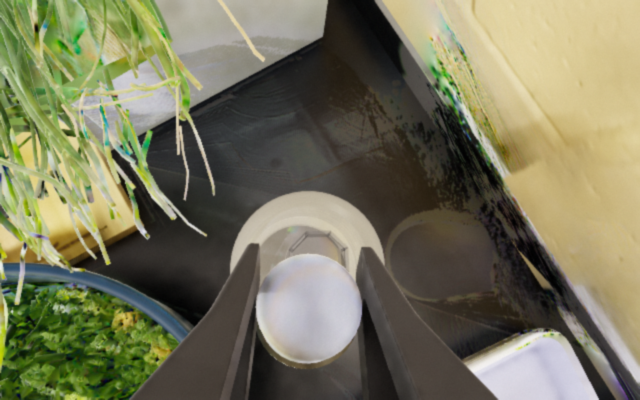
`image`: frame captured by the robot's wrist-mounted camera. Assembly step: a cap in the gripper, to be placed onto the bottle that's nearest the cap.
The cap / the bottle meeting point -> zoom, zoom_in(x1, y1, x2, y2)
zoom_in(200, 160, 440, 400)
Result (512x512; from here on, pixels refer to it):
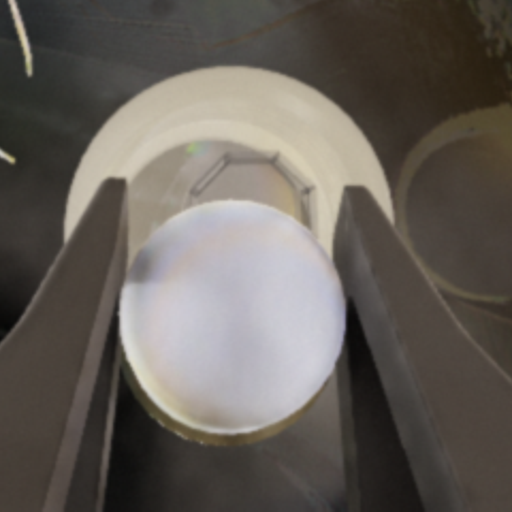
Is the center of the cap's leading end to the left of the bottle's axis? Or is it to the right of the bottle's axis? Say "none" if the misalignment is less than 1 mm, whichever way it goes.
left
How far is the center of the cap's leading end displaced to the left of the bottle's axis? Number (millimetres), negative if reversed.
6.5
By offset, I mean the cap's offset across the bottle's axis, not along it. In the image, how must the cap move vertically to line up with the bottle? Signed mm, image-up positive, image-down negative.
+18.1 mm
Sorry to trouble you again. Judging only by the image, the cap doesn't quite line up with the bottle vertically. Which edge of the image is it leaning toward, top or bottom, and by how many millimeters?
Bottom, 18.1 mm
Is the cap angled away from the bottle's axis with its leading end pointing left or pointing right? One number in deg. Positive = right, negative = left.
0
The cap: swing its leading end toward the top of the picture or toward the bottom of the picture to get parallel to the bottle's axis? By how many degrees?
12° up
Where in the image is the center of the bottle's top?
(254, 213)
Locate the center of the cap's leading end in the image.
(227, 327)
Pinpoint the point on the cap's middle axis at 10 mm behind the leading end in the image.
(230, 317)
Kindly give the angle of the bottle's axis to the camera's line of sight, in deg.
5
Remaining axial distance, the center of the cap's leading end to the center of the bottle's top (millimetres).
Hard to tell when looking along the axis: roughly 21 to 40 mm. A side view would help.
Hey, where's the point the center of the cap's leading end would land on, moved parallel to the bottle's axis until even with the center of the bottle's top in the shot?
(219, 312)
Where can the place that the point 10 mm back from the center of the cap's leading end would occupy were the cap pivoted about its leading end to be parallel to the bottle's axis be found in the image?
(230, 332)
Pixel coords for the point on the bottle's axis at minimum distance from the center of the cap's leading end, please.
(271, 204)
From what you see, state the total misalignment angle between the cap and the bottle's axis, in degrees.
12
